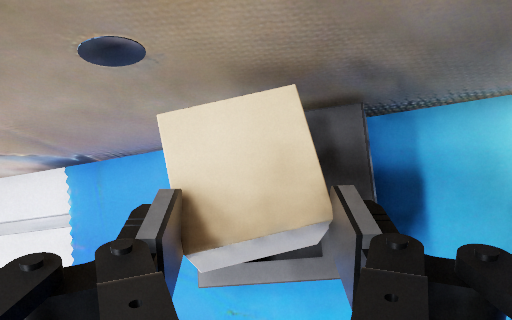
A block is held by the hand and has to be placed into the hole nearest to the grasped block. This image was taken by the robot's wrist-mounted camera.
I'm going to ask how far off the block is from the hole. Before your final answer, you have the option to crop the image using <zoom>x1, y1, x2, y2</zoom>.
<zoom>160, 70, 410, 320</zoom>
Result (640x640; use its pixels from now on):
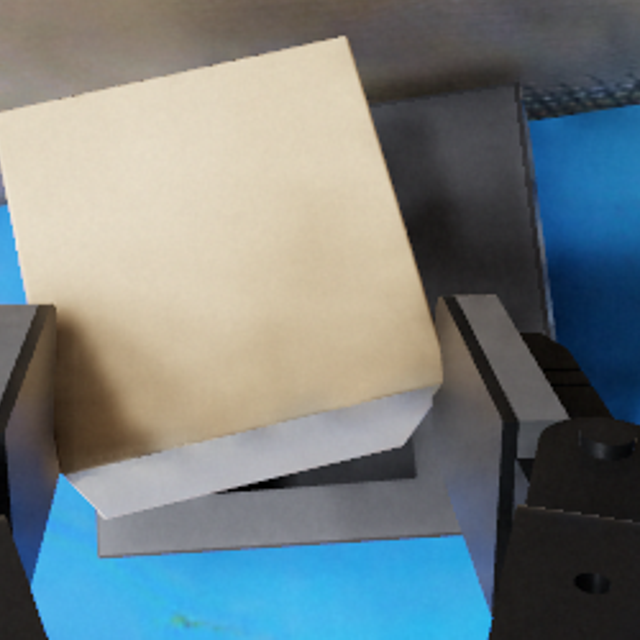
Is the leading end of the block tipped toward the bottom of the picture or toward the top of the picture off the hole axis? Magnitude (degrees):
13° down
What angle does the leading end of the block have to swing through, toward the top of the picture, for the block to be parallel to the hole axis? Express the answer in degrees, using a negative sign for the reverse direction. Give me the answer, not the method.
13
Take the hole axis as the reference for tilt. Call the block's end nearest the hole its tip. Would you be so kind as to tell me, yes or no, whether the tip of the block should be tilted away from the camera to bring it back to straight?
No
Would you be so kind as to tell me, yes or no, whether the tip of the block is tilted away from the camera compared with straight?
Yes
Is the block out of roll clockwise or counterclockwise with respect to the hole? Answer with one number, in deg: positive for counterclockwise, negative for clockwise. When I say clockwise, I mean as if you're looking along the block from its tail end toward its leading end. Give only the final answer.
10
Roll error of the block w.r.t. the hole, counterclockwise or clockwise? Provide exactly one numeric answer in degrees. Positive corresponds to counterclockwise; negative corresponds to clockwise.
10
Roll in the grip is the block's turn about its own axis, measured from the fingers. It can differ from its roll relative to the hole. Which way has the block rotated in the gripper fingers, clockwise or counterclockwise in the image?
Counterclockwise
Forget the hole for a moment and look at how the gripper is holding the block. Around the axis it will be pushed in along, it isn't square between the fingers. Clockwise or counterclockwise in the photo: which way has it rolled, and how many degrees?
counterclockwise, 13 degrees
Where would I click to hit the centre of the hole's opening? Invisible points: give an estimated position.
[272, 354]
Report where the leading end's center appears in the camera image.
[220, 336]
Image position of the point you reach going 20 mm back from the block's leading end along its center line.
[217, 303]
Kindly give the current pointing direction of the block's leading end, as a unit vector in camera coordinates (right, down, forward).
[0.00, 0.33, 0.95]
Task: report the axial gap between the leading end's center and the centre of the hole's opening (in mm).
34.6
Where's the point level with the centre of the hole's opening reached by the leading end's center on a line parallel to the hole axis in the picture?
[273, 354]
